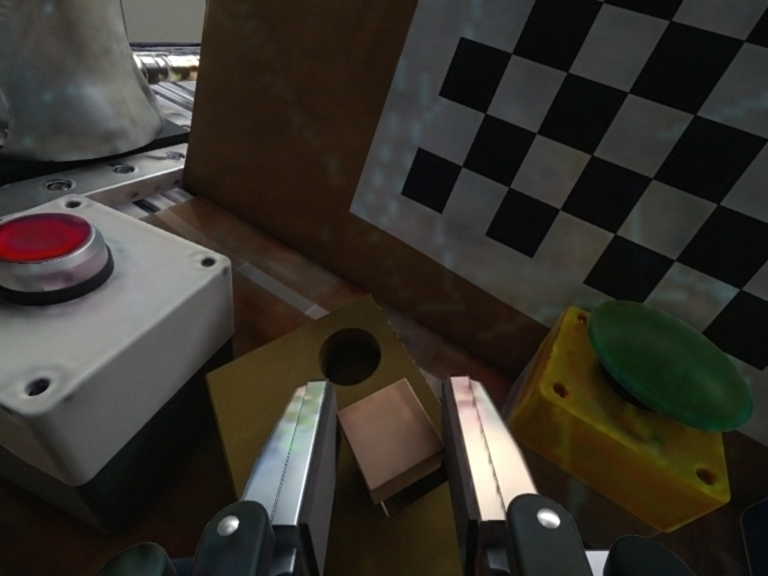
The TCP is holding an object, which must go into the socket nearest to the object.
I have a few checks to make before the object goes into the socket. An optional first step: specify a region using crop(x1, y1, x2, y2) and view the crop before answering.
crop(290, 366, 500, 576)
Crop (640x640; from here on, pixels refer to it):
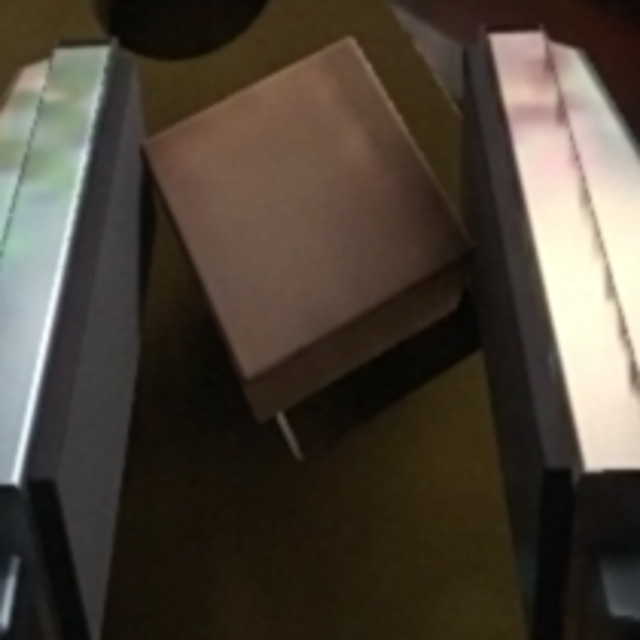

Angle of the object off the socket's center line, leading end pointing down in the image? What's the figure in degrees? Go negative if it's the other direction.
0

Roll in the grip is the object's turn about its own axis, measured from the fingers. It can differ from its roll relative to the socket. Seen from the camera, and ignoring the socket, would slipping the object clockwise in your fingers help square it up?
Yes

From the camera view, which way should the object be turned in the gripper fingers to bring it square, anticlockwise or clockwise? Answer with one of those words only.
clockwise

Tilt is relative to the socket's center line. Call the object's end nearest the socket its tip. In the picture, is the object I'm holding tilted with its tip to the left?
Yes

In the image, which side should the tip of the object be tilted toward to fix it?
Right

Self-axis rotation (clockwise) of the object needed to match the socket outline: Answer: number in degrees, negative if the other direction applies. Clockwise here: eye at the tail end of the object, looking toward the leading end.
-1

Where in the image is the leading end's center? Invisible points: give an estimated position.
[308, 259]

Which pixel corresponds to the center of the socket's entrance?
[346, 281]

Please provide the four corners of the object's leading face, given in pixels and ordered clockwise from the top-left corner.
[165, 213], [350, 114], [459, 308], [259, 426]

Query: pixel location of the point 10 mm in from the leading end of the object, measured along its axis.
[305, 228]

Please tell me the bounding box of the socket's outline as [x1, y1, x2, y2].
[193, 124, 510, 463]

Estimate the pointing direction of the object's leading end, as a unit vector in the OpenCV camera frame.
[0.04, 0.59, 0.81]

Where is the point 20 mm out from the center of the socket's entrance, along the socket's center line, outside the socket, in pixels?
[327, 222]

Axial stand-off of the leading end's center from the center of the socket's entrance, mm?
Unclear when looking along the axis: about 0 to 7 mm. A side view would settle it.

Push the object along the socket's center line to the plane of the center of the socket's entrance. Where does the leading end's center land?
[313, 272]

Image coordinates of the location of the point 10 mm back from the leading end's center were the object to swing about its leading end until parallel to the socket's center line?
[296, 229]

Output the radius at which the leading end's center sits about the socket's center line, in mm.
3.2
